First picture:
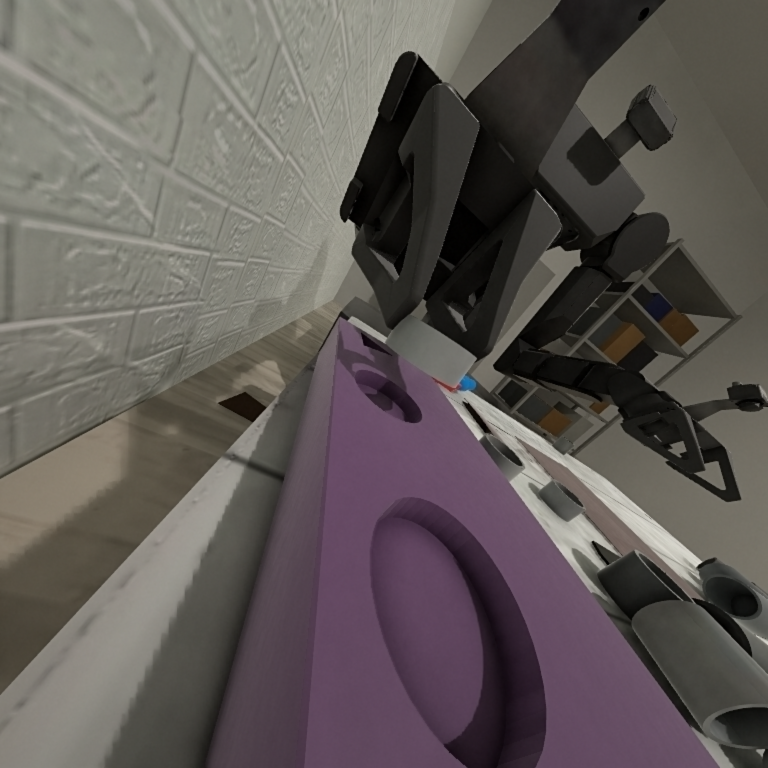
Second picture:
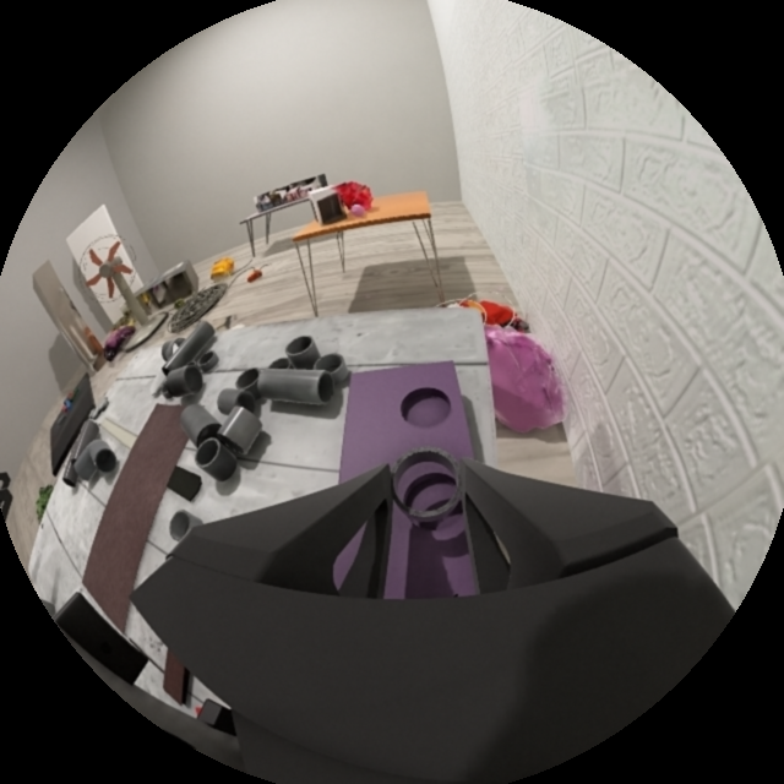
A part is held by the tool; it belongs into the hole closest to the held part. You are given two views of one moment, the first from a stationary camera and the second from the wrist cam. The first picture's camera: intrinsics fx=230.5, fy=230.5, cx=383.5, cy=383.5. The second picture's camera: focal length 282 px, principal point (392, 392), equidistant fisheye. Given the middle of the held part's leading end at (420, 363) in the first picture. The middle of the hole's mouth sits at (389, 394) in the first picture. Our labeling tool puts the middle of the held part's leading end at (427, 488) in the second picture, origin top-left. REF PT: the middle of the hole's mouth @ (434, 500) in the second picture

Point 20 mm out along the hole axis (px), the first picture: (423, 347)
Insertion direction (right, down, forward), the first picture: [-0.55, 0.77, 0.32]
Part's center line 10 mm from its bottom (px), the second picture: (425, 481)
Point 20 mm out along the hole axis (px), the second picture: (432, 483)
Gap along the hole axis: 14.7 mm
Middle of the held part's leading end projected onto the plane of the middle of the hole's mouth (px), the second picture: (429, 500)
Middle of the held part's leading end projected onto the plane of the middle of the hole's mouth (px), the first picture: (395, 397)
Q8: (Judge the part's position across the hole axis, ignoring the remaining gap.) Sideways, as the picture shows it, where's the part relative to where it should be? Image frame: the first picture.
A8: Too far right
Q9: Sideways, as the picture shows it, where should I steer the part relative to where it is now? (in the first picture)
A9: Further left
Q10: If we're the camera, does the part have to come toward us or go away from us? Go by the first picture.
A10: toward us
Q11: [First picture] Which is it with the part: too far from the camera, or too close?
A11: Too far from the camera, 0.9 mm.
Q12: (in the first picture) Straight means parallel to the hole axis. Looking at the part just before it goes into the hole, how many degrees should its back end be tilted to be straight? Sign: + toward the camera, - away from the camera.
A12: +5°
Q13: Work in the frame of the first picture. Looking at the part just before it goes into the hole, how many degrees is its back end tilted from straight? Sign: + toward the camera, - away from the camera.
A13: -5°
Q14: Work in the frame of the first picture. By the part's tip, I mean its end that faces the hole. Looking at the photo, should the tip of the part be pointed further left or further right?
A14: It should be pointed further left.
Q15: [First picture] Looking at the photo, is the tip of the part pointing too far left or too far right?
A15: It's pointing too far right.
